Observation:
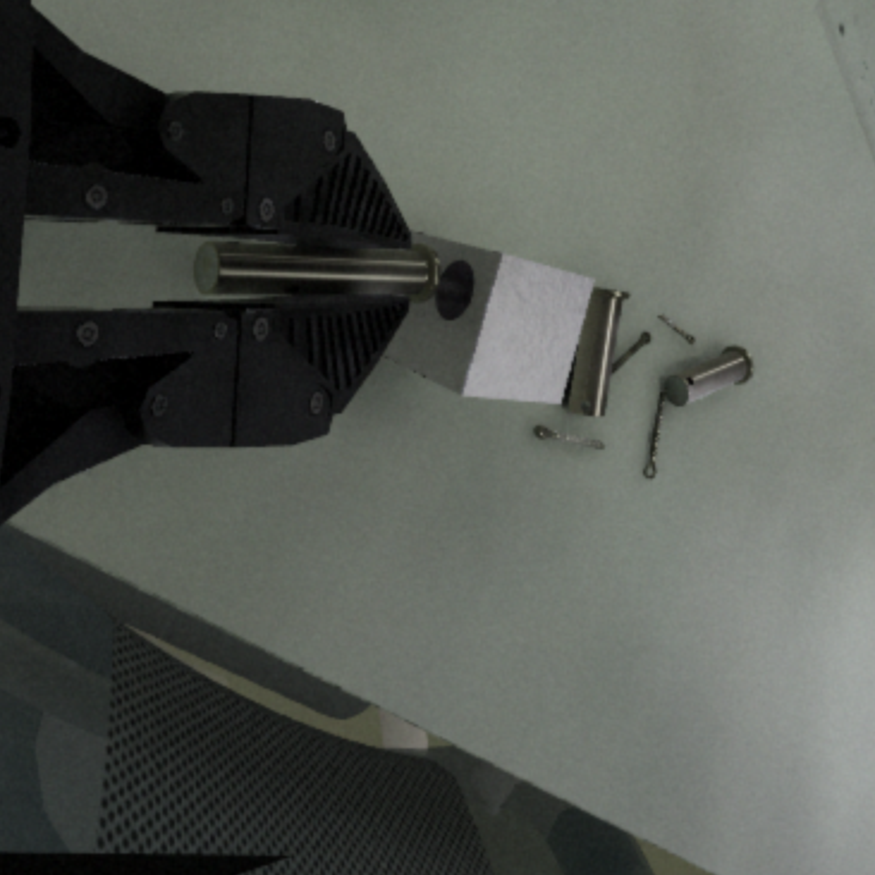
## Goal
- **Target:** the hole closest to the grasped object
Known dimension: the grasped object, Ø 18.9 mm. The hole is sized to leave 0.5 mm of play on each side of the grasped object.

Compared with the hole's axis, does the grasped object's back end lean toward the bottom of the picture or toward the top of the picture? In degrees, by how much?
down, 10°

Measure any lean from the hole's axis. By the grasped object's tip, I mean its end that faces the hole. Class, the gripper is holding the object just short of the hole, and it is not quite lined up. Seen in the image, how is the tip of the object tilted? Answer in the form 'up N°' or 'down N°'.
up 10°

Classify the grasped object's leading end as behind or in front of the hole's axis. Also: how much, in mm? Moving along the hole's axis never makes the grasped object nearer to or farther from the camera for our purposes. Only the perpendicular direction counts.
behind, 4.1 mm

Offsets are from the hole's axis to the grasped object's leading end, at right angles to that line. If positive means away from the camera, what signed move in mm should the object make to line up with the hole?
-4.1 mm

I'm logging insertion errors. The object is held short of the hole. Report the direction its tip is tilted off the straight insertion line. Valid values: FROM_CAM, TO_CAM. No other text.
FROM_CAM

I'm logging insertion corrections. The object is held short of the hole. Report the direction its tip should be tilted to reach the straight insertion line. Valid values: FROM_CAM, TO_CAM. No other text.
TO_CAM

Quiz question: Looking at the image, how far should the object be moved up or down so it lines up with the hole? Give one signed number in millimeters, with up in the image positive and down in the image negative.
-3.0 mm

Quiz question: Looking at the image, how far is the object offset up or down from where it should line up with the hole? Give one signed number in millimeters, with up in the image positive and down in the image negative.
+3.0 mm
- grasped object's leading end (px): (422, 273)
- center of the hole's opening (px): (454, 289)
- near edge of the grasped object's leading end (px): (441, 276)
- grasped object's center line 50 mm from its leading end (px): (261, 269)
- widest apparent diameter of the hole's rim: 62 px
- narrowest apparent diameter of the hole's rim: 36 px
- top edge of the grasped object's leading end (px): (425, 243)
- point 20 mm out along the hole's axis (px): (400, 278)
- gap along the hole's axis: 10.4 mm
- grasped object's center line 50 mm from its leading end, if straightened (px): (259, 235)
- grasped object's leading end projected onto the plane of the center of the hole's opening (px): (449, 279)
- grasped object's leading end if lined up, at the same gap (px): (427, 284)
